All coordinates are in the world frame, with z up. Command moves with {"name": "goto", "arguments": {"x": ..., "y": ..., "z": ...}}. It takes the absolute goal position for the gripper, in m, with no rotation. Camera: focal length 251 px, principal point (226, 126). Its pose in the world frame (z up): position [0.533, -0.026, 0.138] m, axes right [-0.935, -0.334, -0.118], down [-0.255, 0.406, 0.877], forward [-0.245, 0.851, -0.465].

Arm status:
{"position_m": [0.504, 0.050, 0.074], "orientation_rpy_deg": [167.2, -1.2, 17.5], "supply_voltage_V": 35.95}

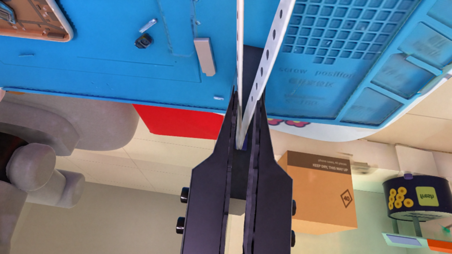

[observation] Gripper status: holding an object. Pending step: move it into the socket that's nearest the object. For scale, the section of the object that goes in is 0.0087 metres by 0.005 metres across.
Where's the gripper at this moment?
[0.504, 0.050, 0.074]
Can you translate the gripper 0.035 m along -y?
{"name": "goto", "arguments": {"x": 0.504, "y": 0.015, "z": 0.074}}
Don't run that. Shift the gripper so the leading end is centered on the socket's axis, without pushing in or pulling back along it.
{"name": "goto", "arguments": {"x": 0.502, "y": 0.050, "z": 0.070}}
